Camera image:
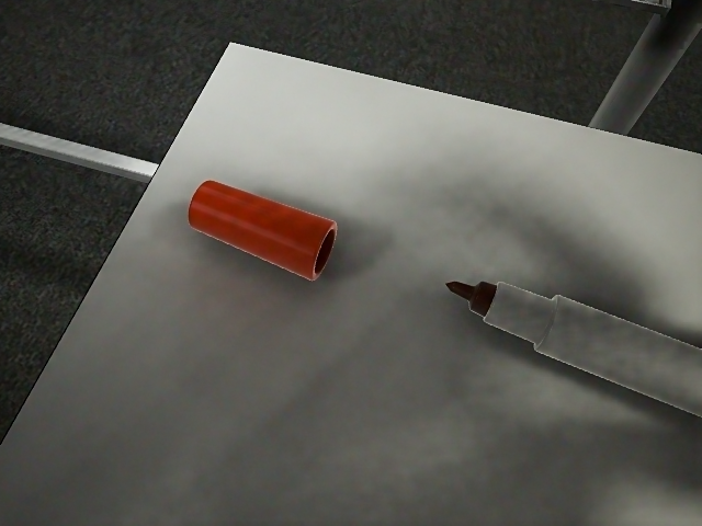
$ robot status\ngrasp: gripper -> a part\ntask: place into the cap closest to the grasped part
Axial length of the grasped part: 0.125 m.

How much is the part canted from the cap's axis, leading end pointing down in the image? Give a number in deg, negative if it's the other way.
0

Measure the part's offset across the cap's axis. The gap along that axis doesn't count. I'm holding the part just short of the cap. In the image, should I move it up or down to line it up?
down

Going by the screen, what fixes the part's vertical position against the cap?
Bring it lower

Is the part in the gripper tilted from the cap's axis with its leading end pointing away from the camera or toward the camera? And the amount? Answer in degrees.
0 deg
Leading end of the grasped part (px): (445, 283)
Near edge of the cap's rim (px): (320, 250)
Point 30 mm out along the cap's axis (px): (435, 294)
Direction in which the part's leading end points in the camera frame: [-0.92, -0.36, 0.16]
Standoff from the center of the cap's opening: 0.0314 m
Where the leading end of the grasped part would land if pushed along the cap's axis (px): (331, 240)
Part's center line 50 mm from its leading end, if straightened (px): (643, 358)
